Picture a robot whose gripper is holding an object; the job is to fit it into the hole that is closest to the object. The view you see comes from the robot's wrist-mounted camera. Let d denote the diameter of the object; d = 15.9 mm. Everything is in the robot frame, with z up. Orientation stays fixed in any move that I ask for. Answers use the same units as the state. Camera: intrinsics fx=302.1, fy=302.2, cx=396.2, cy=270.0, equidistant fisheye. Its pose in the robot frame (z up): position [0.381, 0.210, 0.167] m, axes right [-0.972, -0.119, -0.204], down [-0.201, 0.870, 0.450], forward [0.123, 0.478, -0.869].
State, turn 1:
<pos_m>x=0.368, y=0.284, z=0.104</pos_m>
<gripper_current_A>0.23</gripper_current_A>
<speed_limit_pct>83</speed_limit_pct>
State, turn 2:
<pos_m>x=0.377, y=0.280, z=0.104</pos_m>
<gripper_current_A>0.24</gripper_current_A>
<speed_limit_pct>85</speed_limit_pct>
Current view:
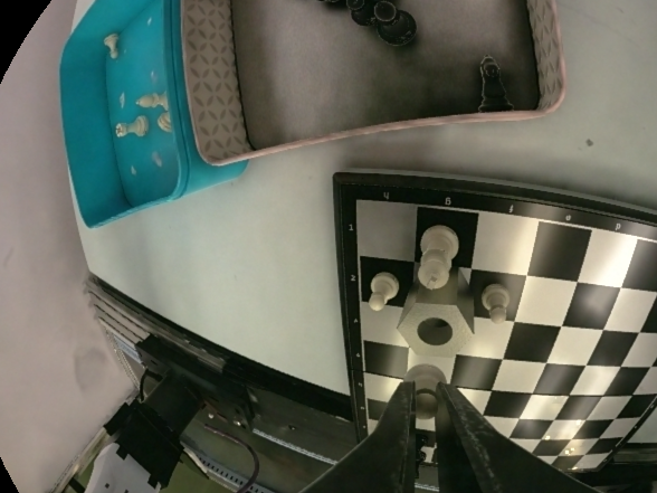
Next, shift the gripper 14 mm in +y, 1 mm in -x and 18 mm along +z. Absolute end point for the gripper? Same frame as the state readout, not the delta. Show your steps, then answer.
Now at x=0.377, y=0.280, z=0.104
Move by x=-0.001, y=0.014, z=0.018
x: 0.377 - 0.001 = 0.376
y: 0.280 + 0.014 = 0.294
z: 0.104 + 0.018 = 0.122
Answer: x=0.376, y=0.294, z=0.122
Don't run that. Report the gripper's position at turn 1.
x=0.368, y=0.284, z=0.104
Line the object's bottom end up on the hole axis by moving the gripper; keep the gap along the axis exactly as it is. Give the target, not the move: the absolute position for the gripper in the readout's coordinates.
x=0.376, y=0.285, z=0.104
